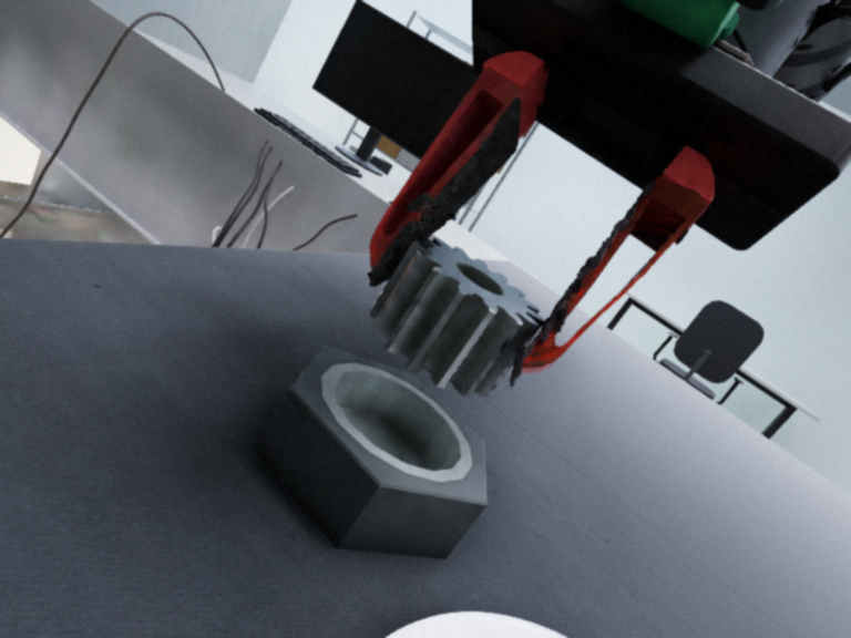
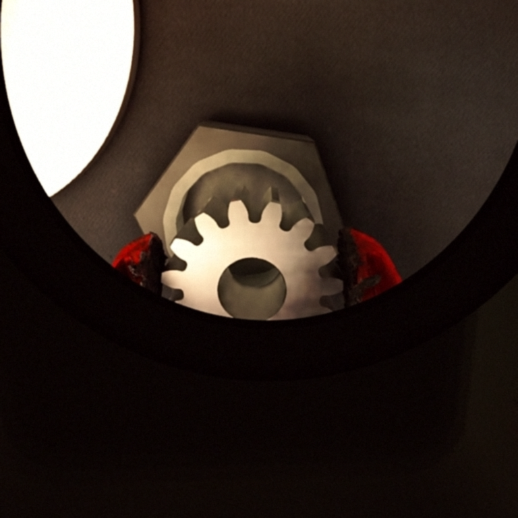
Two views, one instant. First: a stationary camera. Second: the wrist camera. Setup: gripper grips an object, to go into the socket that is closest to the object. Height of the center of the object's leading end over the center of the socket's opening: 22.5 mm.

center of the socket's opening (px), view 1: (399, 417)
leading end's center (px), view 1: (432, 348)
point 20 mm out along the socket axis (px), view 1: (434, 364)
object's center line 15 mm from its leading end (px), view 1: (460, 307)
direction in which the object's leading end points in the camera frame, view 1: [-0.51, 0.79, 0.34]
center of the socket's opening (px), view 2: (243, 230)
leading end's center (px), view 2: (254, 260)
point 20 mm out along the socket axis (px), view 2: (241, 249)
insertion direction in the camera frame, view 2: [-0.01, -0.33, 0.94]
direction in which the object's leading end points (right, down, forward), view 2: [0.01, -0.27, 0.96]
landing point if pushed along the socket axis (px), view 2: (254, 237)
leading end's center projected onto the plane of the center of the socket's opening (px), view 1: (393, 407)
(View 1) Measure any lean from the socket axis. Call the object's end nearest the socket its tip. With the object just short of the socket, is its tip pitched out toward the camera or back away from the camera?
Back away from the camera
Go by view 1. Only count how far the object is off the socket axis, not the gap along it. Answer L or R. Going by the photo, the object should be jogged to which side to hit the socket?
R
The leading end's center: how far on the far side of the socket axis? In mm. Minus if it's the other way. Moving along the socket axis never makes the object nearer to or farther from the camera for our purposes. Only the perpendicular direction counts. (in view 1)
3.3
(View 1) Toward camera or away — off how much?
3.3 mm away from the camera.
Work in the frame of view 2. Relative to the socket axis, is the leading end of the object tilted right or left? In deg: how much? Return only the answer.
1.5° right
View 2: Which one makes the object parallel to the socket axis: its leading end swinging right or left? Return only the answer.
left
